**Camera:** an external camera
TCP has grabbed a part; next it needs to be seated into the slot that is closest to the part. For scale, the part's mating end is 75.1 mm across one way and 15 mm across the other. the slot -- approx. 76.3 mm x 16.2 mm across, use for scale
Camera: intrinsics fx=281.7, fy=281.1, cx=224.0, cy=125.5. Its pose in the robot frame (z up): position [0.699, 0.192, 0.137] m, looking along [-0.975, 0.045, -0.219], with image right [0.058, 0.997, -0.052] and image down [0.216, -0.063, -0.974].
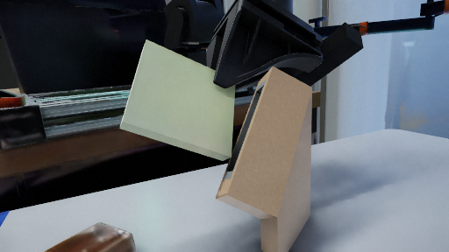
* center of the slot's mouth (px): (245, 126)
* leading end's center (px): (229, 118)
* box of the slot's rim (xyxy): [226, 84, 263, 172]
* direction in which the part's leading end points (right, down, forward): [0.89, 0.28, 0.36]
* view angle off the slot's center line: 77 deg
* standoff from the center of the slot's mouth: 11.2 mm
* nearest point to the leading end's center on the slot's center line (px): (232, 120)
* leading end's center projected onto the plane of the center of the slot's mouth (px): (241, 124)
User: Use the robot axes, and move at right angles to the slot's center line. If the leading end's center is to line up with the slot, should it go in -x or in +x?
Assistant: +x
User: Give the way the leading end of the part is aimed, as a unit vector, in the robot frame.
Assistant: [-0.24, 0.88, -0.40]
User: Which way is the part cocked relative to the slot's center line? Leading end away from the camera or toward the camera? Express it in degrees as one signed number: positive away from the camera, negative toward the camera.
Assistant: 13
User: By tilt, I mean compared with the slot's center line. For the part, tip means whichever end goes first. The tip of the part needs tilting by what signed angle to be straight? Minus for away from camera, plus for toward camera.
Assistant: +13°
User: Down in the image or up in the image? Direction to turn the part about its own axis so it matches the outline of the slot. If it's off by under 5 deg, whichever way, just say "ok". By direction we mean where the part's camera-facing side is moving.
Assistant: down
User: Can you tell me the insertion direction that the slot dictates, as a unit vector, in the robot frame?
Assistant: [0.00, 0.86, -0.50]
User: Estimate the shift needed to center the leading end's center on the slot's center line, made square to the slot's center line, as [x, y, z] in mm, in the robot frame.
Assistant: [17.9, 1.1, 1.8]
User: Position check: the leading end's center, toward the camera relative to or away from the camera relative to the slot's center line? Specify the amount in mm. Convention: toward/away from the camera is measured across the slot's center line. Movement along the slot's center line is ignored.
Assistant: Unclear from this view: probably between 15.0 mm away and 30.0 mm away. I'd look again from closer, or from another side.
